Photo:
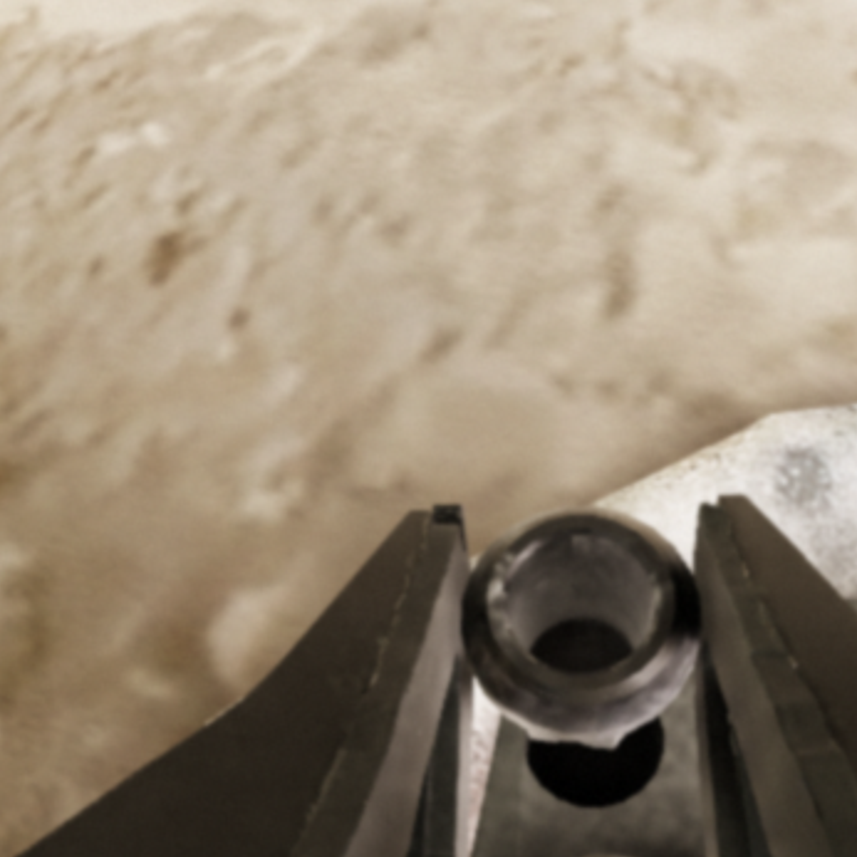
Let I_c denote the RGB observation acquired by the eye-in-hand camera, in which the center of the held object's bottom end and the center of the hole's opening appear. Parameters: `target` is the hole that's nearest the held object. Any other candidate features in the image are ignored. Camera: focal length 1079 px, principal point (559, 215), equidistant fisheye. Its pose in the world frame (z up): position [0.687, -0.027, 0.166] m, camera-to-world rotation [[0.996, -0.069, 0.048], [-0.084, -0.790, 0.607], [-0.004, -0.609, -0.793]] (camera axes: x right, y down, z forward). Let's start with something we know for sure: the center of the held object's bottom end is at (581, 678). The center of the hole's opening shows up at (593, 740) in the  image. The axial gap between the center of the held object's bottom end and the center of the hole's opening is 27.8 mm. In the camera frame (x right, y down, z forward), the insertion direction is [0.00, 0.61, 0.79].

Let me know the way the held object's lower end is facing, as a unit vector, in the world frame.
[0.01, -0.02, -1.00]
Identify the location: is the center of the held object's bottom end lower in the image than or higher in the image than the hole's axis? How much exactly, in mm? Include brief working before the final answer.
Lower end at (581, 678), hole at (593, 740)
Gap along the axis ≈ 27.8 mm
Pushed straight in, it lands at (578, 724)
Its miss has a component of 16.7 px up in the image
Scale that way ≈ 7.21 px/mm
Offset = 16.7 / 7.21 = 2.3 mm
So: 2.3 mm higher
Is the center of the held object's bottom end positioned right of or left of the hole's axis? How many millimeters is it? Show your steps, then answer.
Lower end at (581, 678), hole at (593, 740)
Gap along the axis ≈ 27.8 mm
Pushed straight in, it lands at (578, 724)
Its miss has a component of 15.4 px left
Scale that way ≈ 7.61 px/mm
Offset = 15.4 / 7.61 = 2.0 mm
So: 2.0 mm left
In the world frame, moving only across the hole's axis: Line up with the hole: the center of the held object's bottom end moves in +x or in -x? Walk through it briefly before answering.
Move right ≈ 2.0 mm, along [1.00, -0.08, 0.00]
Move down in the image ≈ 2.3 mm, along [-0.08, -1.00, 0.00]
x: 2.0 × 1.0 + 2.3 × -0.08 = 1.8 mm
So: +x
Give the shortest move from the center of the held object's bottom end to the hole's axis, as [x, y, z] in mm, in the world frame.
[1.8, -2.5, 0.0]
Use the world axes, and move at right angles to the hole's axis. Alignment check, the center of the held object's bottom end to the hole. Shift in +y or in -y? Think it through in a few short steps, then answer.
Move right ≈ 2.0 mm, along [1.00, -0.08, 0.00]
Move down in the image ≈ 2.3 mm, along [-0.08, -1.00, 0.00]
y: 2.0 × -0.08 + 2.3 × -1.0 = -2.5 mm
So: -y
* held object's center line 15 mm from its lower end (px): (581, 642)
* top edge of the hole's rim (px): (593, 674)
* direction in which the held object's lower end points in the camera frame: [0.02, 0.62, 0.78]
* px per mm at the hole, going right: 7.6
